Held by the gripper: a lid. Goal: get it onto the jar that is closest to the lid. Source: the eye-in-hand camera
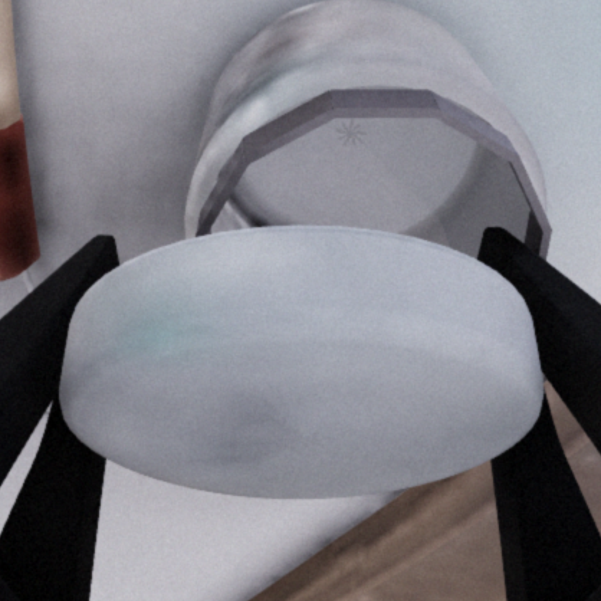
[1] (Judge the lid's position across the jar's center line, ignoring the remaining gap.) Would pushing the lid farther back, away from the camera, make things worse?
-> Yes

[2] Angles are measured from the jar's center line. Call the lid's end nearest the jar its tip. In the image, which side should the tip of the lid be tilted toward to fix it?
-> Left

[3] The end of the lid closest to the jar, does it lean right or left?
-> It leans right.

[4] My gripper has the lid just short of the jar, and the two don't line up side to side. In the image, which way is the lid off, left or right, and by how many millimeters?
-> Left, 12 mm

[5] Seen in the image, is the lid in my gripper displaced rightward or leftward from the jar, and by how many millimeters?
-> Leftward, 12 mm

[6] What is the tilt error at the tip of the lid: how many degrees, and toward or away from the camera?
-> 22° toward the camera

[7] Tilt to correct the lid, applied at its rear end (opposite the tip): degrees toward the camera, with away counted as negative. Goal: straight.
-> 22°
